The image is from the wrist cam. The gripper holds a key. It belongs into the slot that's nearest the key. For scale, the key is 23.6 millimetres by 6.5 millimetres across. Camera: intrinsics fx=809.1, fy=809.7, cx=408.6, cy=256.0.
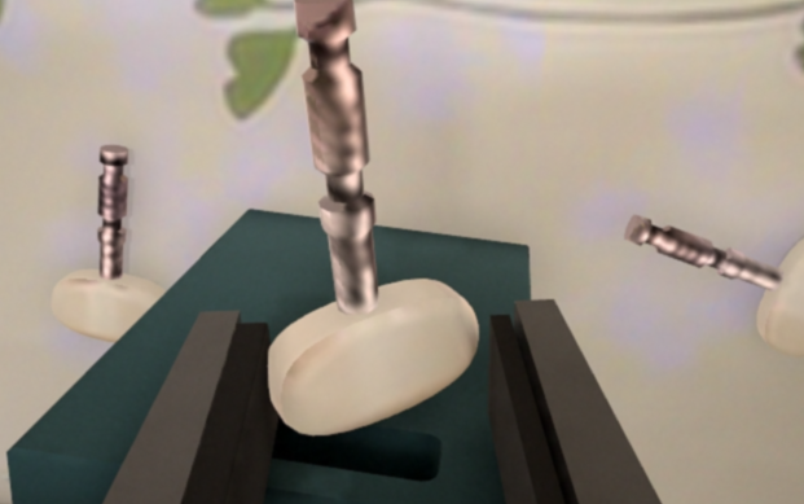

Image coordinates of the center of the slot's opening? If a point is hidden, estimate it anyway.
x=323, y=441

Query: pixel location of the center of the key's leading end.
x=382, y=405

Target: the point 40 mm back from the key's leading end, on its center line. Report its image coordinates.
x=339, y=43

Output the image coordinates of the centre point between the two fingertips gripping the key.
x=380, y=364

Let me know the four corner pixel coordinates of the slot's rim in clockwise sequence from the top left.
x=222, y=402, x=444, y=436, x=437, y=484, x=194, y=446

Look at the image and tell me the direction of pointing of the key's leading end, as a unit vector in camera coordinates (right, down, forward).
[0.08, 0.87, 0.48]

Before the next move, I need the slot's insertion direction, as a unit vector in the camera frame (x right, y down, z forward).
[-0.09, 0.92, 0.37]

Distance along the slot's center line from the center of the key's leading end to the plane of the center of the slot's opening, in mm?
3 mm

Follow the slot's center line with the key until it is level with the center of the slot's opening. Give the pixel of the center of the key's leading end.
x=379, y=429

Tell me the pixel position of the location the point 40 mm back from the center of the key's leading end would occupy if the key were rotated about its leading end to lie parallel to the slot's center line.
x=417, y=33

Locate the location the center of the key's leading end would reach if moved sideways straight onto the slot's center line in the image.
x=325, y=416

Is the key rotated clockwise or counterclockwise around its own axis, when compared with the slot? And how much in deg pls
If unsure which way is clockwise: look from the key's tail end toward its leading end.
Counterclockwise, 36 degrees

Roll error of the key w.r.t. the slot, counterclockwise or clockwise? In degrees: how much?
Counterclockwise, 36 degrees

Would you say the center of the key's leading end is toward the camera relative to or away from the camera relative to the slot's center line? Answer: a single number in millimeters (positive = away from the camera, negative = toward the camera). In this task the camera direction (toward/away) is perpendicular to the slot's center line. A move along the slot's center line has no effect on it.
3

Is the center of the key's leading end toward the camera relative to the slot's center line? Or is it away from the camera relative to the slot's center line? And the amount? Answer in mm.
Away, 3 mm

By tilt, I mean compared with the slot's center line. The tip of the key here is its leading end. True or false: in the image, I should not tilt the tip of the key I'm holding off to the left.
False

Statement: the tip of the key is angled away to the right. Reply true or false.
true

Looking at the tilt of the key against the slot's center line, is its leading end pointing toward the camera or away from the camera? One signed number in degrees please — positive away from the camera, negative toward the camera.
7

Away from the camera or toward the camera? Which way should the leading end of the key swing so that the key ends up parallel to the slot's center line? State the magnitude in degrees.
Toward, 7 degrees

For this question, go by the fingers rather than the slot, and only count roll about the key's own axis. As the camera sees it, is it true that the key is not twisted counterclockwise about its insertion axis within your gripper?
No

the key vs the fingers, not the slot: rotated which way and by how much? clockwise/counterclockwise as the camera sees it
counterclockwise, 27°
